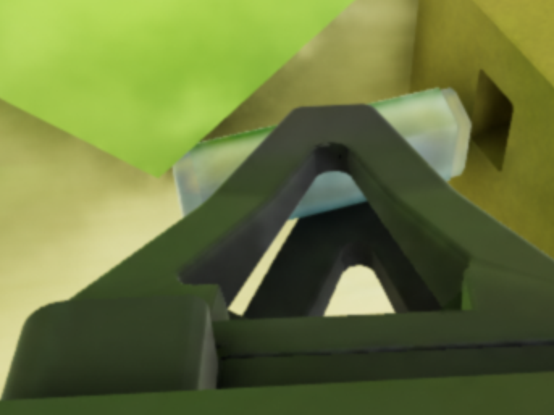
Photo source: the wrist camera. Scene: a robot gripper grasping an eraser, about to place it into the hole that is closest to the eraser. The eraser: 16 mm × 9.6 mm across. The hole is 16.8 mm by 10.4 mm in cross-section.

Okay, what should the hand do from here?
Tilt the eraser's tail end 6.6° toward the bottom of the picture and 8.3° toward the viewer, pivoting on its leading end. Turn it 4.1° anticlockwise, as seen from its tail end. Shift the eraser 8.5 mm toward the viewer. Then guide it straight in.

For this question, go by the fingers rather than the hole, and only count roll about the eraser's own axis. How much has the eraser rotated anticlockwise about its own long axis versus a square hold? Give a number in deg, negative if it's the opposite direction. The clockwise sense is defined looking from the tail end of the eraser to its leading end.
-14.1

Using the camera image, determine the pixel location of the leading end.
[459, 130]

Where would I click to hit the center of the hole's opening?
[490, 121]

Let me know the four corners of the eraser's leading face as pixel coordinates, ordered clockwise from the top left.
[454, 84], [473, 122], [464, 175], [447, 138]

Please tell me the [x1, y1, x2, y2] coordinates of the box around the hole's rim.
[469, 66, 514, 174]

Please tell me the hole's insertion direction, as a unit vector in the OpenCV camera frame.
[0.87, -0.30, 0.38]

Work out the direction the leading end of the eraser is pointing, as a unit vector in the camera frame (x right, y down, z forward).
[0.95, -0.21, 0.24]

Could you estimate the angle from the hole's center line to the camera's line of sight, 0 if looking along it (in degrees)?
62.6

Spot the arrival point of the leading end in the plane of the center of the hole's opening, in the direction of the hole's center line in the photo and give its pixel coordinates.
[469, 127]
